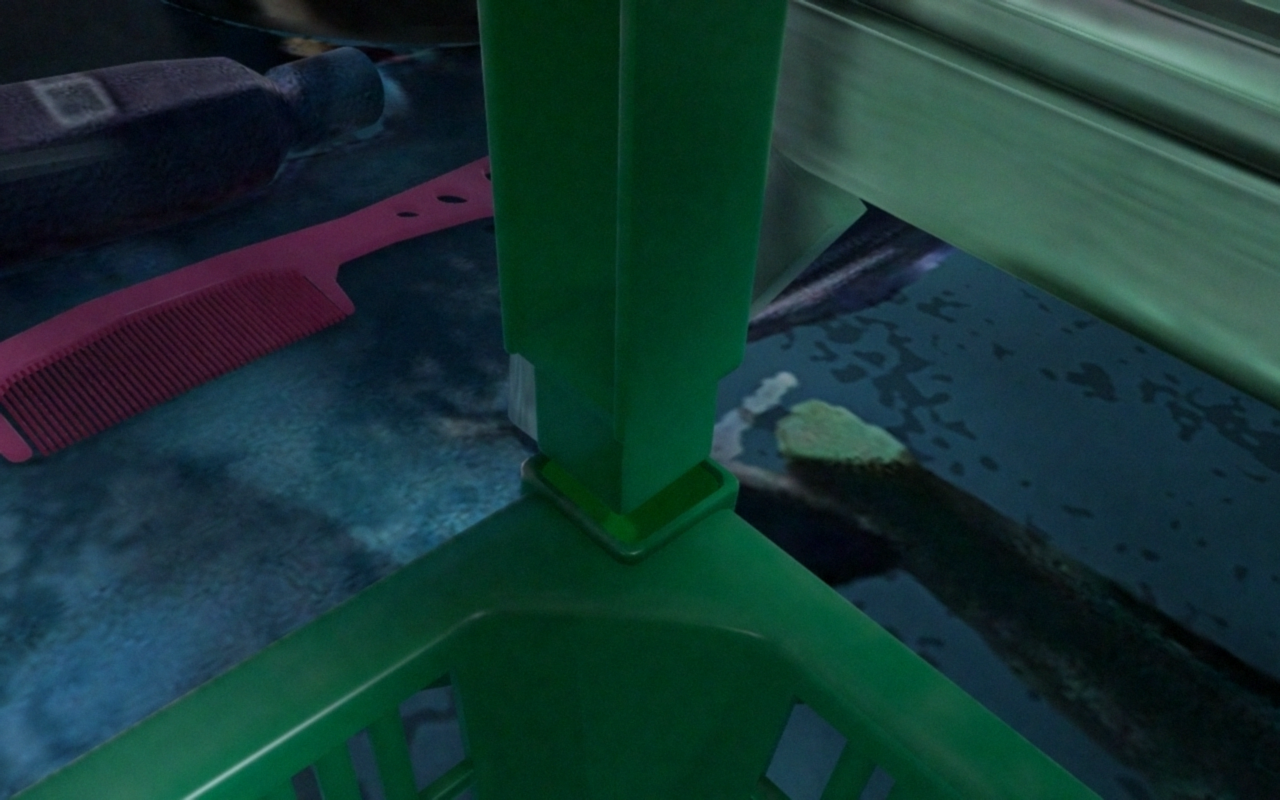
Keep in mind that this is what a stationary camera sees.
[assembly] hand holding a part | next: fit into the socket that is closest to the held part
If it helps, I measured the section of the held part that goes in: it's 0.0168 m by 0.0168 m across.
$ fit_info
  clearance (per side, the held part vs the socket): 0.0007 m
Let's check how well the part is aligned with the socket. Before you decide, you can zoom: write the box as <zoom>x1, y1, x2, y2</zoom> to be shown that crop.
<zoom>150, 0, 940, 790</zoom>
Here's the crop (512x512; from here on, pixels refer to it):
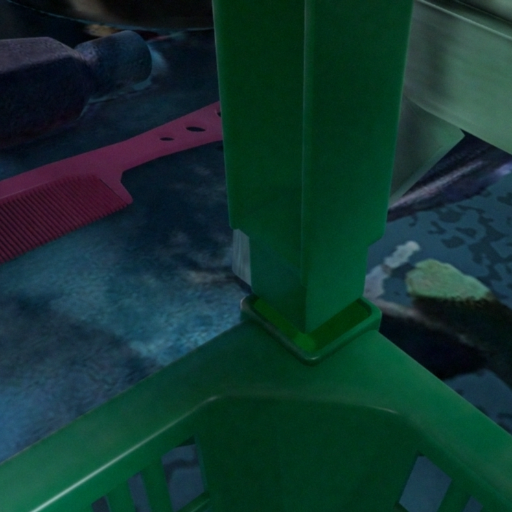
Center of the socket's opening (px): [312, 306]
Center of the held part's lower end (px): [307, 293]
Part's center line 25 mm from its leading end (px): [309, 197]
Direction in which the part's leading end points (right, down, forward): [-0.03, 0.71, 0.70]
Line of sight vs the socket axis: 45.9°
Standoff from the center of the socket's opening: 1.5 mm
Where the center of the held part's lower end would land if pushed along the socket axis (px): [306, 298]
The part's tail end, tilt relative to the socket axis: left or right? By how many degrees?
4.0° left
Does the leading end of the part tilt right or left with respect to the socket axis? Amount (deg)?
4.0° right
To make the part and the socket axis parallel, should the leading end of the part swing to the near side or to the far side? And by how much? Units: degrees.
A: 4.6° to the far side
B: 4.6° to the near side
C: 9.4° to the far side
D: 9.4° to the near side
B
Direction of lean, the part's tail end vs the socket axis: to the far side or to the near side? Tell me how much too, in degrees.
4.6° to the near side
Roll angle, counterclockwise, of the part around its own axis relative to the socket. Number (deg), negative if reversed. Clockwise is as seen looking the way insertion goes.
-0.8
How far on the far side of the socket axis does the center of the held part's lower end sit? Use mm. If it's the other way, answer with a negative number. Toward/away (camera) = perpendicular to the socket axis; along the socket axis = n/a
1.9
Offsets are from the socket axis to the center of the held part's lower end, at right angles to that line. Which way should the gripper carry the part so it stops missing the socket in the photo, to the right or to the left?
It should carry it to the right.
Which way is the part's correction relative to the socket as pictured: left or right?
Right
